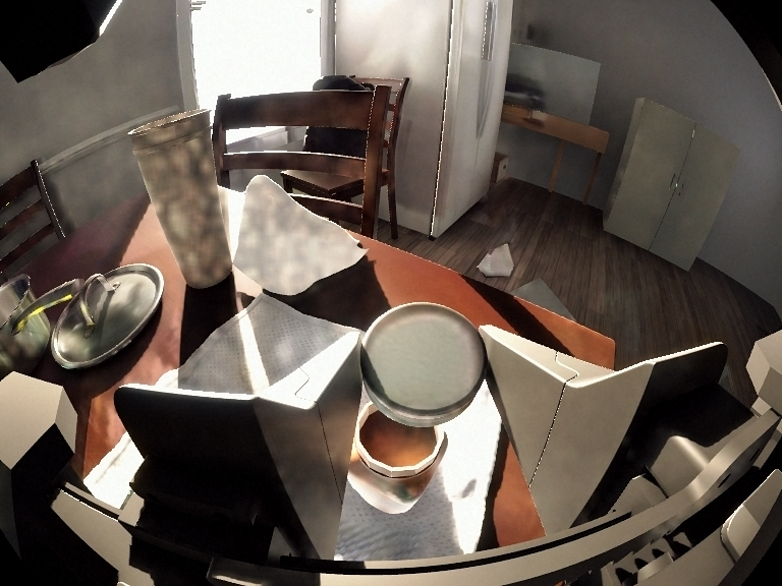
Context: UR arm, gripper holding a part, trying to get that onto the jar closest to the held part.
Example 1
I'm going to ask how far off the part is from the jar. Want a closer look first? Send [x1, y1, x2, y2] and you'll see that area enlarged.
[320, 270, 560, 510]
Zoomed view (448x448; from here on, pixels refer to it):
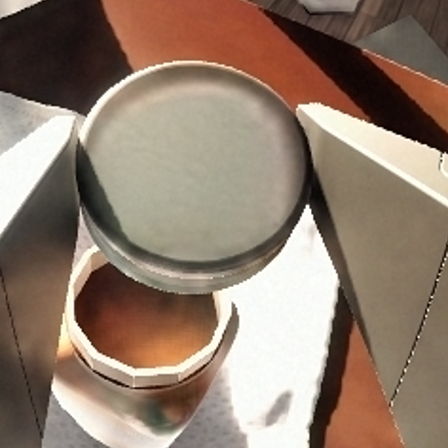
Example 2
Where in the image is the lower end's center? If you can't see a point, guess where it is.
[190, 187]
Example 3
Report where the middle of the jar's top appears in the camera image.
[148, 298]
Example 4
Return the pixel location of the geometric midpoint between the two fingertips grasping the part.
[178, 139]
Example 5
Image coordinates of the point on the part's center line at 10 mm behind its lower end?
[194, 163]
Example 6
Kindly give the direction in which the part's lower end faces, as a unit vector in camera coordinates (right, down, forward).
[0.01, 0.63, 0.78]
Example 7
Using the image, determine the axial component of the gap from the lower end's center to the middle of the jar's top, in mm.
27 mm
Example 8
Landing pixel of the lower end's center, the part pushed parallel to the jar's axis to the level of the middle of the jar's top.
[176, 255]
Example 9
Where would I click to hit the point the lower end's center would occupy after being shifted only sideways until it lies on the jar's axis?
[158, 236]
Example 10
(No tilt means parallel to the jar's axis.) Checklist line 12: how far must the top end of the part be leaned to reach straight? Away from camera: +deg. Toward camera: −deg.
11°
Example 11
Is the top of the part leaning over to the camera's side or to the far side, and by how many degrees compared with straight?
To the camera's side, 11 degrees.
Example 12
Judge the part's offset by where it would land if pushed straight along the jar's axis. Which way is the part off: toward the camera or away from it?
Away from the camera, 12 mm.
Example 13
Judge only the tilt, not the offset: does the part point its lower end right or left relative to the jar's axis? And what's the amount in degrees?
right, 1 deg
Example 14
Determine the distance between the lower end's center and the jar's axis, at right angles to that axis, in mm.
13 mm
